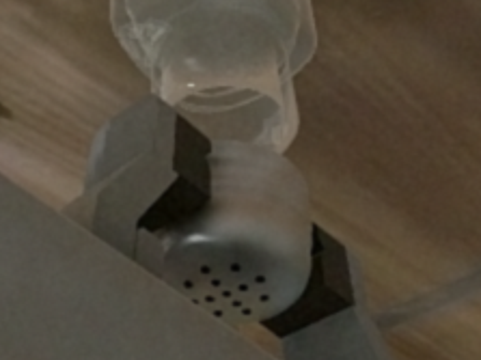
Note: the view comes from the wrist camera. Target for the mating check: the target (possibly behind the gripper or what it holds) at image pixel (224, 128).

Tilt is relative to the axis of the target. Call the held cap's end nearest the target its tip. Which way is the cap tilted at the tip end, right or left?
Right
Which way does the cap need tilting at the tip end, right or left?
Left
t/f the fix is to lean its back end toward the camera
false
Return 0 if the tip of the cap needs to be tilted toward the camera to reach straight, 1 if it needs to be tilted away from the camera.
0
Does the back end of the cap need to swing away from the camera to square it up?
Yes
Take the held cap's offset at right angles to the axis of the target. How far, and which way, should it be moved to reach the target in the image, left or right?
0.7 mm right
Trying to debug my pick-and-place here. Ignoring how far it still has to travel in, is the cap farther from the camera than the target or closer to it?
Farther
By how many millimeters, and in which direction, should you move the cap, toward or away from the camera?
11.0 mm toward the camera
